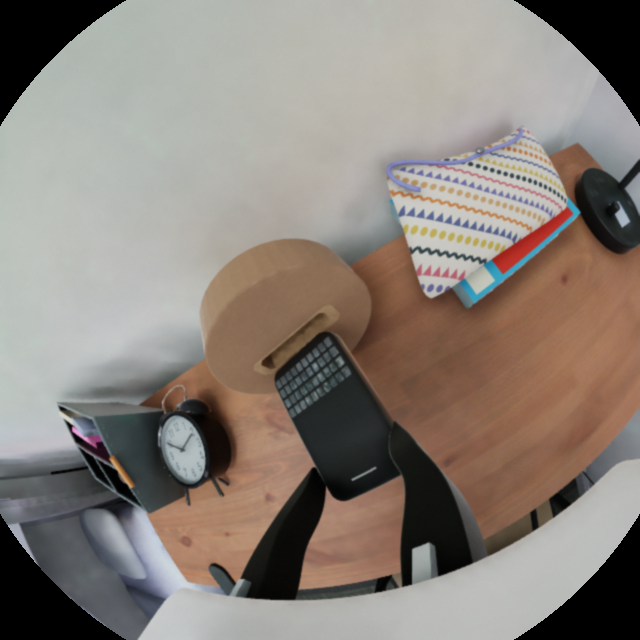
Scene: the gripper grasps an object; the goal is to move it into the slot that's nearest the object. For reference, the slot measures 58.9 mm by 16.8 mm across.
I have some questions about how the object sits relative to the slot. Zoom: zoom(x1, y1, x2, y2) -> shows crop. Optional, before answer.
zoom(200, 190, 490, 480)
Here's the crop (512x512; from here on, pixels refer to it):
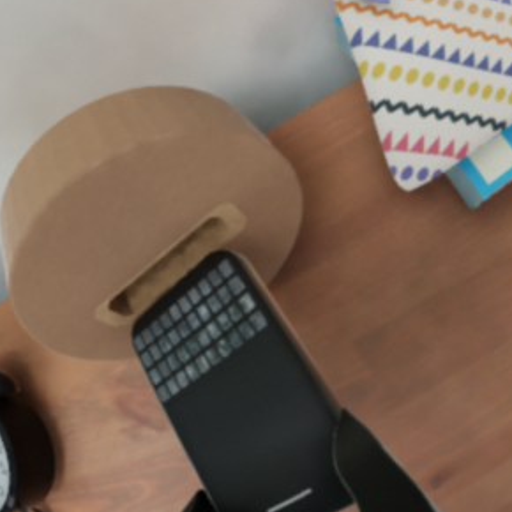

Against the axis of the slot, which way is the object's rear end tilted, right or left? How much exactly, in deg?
0°

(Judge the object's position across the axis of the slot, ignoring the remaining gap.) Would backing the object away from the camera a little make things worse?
Yes

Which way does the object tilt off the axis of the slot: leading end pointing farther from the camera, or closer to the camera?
Closer

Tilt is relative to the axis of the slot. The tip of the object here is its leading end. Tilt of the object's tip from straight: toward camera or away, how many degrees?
Toward, 8°

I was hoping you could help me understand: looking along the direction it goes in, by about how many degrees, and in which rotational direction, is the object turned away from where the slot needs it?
10° counterclockwise

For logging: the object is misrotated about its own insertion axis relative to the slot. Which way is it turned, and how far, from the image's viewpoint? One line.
counterclockwise 10 degrees

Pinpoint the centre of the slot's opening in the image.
(168, 269)

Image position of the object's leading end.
(178, 288)

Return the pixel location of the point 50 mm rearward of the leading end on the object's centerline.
(241, 400)

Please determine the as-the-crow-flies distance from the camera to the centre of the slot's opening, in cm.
18.1 cm

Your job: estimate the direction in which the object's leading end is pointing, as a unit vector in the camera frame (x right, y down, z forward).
[-0.46, -0.73, 0.51]

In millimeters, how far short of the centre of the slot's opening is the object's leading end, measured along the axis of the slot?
8.9 mm

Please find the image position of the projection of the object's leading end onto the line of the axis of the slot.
(177, 285)

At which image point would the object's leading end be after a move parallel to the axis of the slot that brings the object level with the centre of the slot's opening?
(170, 272)
